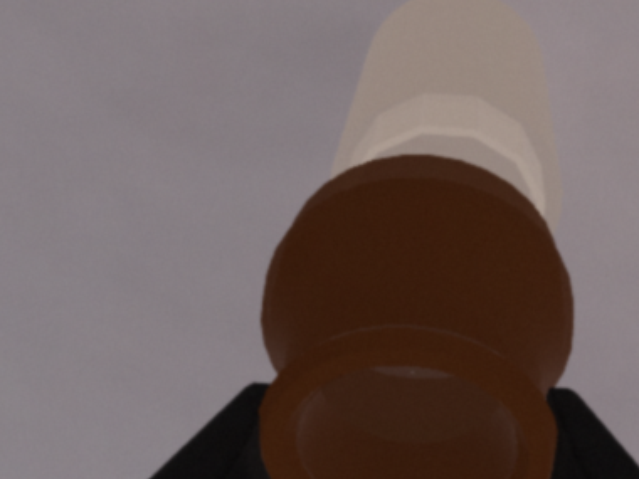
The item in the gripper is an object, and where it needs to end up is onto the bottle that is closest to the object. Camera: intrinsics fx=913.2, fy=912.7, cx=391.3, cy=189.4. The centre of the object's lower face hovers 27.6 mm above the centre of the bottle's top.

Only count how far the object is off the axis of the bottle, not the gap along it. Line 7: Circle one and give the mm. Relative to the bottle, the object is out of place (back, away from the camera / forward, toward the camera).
Forward, toward the camera, 6.8 mm
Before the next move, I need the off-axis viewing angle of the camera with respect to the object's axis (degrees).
36.1 degrees
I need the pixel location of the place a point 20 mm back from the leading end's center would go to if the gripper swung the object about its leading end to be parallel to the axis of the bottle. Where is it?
x=409, y=369
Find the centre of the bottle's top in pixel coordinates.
x=442, y=217
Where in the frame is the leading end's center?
x=420, y=275
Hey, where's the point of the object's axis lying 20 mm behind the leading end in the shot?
x=412, y=372
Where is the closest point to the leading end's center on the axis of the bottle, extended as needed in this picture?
x=434, y=316
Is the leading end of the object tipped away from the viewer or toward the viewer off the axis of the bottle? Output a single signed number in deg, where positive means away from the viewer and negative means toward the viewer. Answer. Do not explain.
-1.3
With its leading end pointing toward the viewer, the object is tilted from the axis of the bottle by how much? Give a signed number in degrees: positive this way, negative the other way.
1.3
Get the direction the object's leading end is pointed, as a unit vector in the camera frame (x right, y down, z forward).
[0.08, -0.51, 0.86]
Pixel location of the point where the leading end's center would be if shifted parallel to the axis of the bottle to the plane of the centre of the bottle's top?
x=430, y=180
